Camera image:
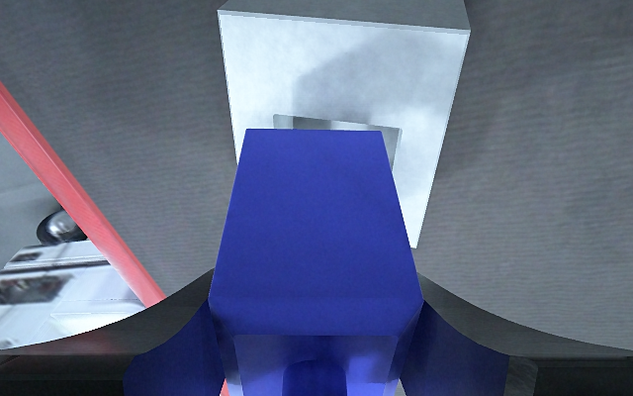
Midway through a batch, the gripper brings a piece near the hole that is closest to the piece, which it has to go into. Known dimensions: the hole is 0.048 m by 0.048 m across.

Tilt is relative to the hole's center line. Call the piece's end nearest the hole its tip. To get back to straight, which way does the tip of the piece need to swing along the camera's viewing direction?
Toward the camera
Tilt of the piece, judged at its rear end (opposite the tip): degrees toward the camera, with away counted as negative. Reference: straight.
3°
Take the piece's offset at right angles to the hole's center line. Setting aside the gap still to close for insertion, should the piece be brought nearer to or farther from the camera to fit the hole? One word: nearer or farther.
farther
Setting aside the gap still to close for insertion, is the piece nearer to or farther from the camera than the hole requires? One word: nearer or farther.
nearer
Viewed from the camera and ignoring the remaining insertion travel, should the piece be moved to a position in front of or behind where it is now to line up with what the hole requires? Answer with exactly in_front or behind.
behind
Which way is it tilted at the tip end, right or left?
left
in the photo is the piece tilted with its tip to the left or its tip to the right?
left
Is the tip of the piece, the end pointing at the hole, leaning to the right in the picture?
No
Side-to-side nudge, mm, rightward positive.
7.0 mm
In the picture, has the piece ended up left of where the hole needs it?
Yes
